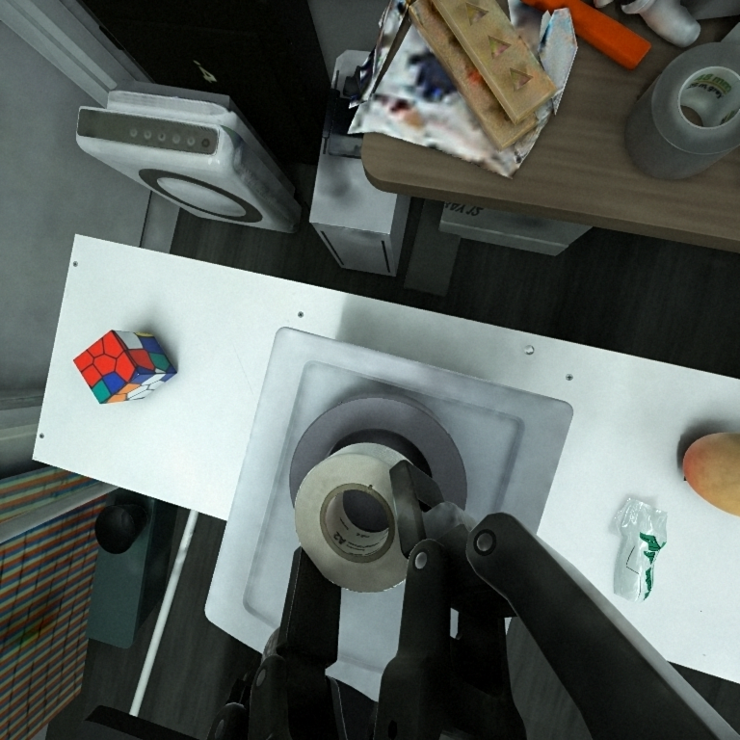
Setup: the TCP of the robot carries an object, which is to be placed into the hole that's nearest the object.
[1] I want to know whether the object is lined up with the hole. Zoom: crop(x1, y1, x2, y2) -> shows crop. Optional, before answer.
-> crop(270, 380, 480, 590)
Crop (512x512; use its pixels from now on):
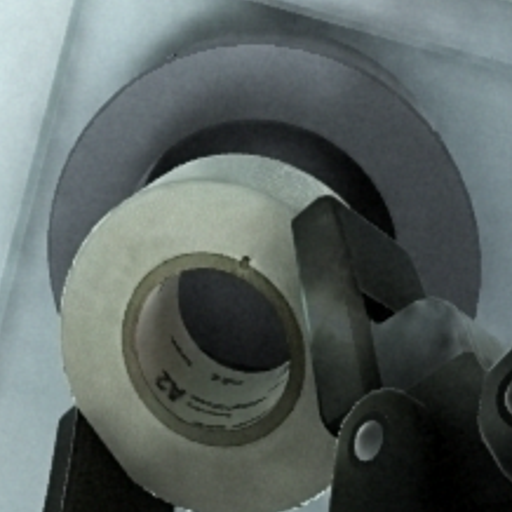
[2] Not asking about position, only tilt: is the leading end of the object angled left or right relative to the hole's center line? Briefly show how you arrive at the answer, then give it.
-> Leading end at [244, 301]
20 mm back along its center line: [210, 349]
If it were straight, that would be at [228, 353]
The difference has a component of 18.4 px left
At about 6.3 px/mm, that's 18.4 / 6.3 = 2.9 mm
Its rear end leans asin(2.9 / 20) = 8° that way, so its leading end points right
Answer: right
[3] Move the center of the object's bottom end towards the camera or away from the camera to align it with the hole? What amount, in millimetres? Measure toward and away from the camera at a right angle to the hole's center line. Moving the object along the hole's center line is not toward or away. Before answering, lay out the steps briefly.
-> Leading end at [244, 301], hole at [256, 258]
Gap along the axis ≈ 18.9 mm
Pushed straight in, it lands at [255, 263]
Its miss has a component of 4.4 px away from the camera
Scale that way ≈ 4.73 px/mm
Offset = 4.4 / 4.73 = 0.9 mm
Answer: towards, 0.9 mm
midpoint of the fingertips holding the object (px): [230, 320]
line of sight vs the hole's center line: 21°
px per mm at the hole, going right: 4.9
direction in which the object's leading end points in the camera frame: [0.27, 0.00, 0.96]
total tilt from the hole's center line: 9°
